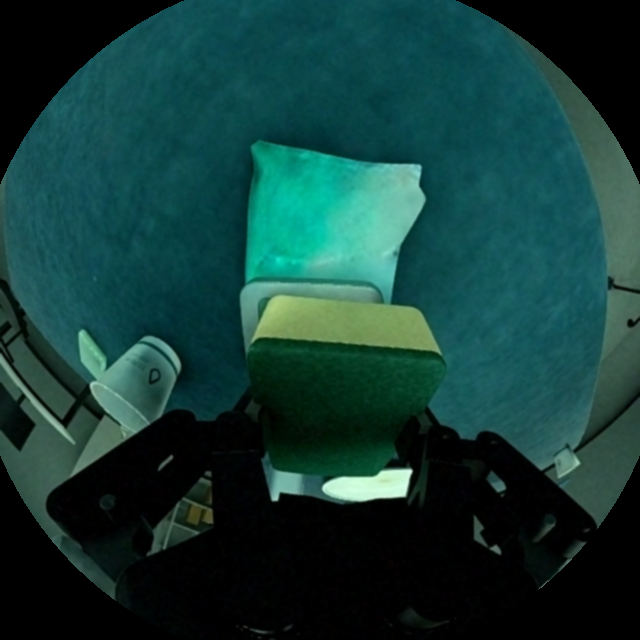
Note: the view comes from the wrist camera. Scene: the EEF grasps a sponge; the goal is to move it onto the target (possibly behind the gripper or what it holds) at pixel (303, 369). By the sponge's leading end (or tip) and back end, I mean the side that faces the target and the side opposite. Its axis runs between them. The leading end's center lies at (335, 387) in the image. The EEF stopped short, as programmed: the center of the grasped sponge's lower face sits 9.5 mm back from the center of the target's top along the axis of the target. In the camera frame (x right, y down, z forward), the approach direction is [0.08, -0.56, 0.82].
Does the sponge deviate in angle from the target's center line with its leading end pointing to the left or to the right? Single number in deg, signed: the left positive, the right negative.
1

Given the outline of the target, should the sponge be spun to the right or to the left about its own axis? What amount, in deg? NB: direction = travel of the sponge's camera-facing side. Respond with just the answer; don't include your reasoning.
0°

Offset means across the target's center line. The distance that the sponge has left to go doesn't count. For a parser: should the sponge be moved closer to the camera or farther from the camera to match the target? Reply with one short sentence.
It should be moved closer to the camera.

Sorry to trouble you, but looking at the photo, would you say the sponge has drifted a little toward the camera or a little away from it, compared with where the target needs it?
away
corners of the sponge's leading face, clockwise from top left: (266, 292), (426, 307), (373, 436), (280, 429)
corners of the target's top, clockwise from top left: (229, 276), (387, 289), (351, 423), (255, 412)
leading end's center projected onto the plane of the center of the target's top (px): (336, 374)
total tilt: 1°
